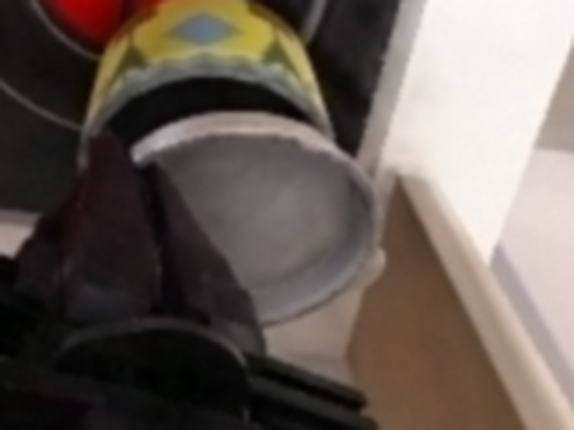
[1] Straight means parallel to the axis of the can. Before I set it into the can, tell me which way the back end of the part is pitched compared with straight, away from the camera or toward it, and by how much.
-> Away from the camera by 13°

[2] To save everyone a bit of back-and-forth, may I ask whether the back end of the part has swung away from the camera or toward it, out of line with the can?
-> Away

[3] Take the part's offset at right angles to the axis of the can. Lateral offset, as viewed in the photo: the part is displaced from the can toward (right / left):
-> Right
